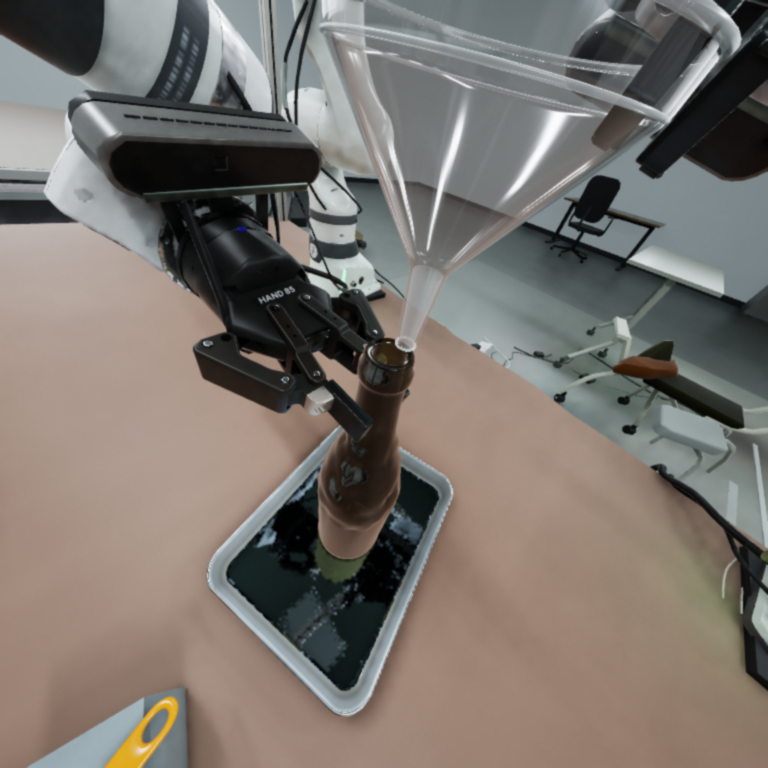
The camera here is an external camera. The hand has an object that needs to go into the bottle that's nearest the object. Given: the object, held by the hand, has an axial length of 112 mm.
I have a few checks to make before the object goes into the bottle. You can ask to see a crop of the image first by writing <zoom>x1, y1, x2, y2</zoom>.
<zoom>340, 270, 460, 390</zoom>
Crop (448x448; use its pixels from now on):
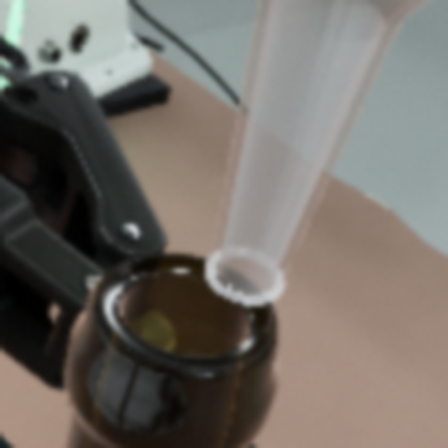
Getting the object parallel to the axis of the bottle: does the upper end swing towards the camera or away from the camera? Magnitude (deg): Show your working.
If it were straight, the object would be seen about 55° from end-on
It's seen about 51° from end-on
Its upper end leans 55 - 51 = 4° towards the camera, so its bottom points away from the camera
Answer: 4° away
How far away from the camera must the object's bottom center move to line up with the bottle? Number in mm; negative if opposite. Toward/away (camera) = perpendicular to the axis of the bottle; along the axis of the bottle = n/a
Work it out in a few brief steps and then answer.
Bottom at [243, 279], bottle at [186, 309]
Gap along the axis ≈ 2.4 mm
Pushed straight in, it lands at [240, 292]
Its miss has a component of 30.3 px away from the camera
Scale that way ≈ 3.97 px/mm
Offset = 30.3 / 3.97 = 7.6 mm
Answer: -7.6
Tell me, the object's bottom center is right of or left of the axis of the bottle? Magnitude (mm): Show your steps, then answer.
Bottom at [243, 279], bottle at [186, 309]
Gap along the axis ≈ 2.4 mm
Pushed straight in, it lands at [240, 292]
Its miss has a component of 47.2 px right
Scale that way ≈ 6.64 px/mm
Offset = 47.2 / 6.64 = 7.1 mm
Answer: 7.1 mm right
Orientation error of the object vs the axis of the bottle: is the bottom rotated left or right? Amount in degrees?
1° left
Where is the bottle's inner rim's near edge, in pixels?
[174, 351]
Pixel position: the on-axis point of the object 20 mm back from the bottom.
[278, 169]
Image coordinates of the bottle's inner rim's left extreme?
[120, 292]
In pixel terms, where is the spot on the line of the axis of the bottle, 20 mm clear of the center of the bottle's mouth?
[214, 192]
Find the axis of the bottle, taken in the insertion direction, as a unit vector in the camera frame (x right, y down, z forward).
[-0.17, 0.70, 0.70]
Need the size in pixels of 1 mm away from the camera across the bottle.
4.1
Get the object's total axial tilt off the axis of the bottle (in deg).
4
